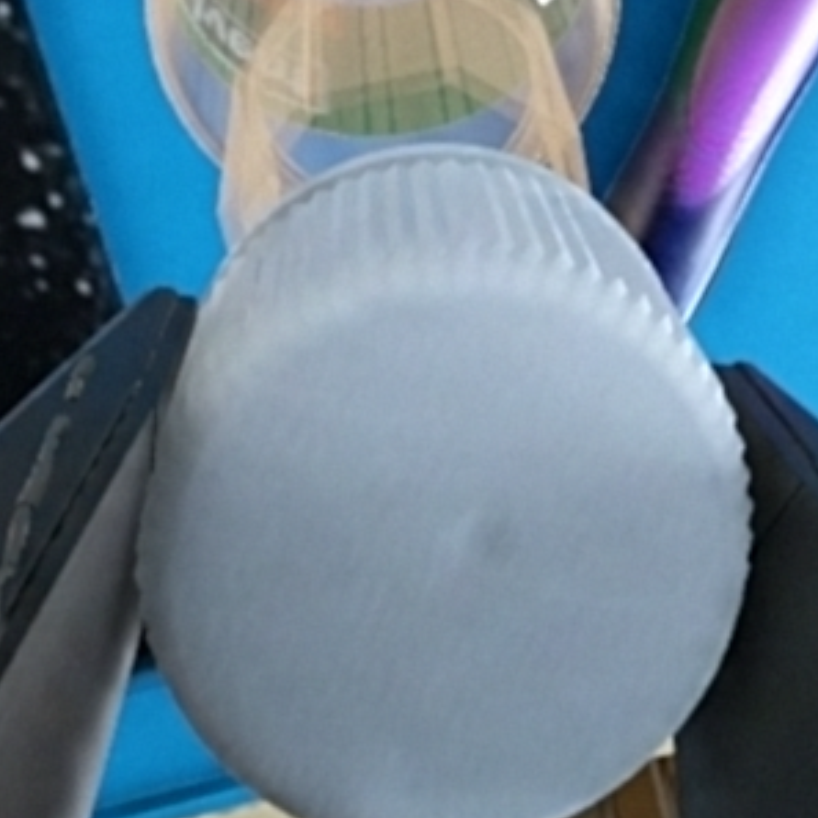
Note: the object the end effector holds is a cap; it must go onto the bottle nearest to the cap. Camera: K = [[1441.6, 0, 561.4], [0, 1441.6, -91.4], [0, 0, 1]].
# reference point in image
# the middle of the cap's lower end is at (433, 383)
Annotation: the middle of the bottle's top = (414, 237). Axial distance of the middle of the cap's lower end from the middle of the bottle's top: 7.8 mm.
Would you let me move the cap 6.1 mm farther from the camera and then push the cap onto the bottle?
No. That move goes the wrong way. Tilt the cap's rear end 17 deg farther from the camera, pivoting on its leading end. Shift the cap 6.1 mm closer to the camera. Then guide it straight on.
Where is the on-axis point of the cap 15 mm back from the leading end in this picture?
(445, 485)
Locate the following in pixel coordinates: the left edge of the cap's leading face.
(185, 421)
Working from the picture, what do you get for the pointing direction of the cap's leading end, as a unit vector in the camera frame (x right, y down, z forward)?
[-0.13, -0.05, 0.99]
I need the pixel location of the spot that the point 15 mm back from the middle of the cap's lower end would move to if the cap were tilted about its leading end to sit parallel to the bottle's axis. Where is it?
(453, 558)
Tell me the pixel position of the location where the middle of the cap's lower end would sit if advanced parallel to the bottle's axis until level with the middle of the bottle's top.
(425, 311)
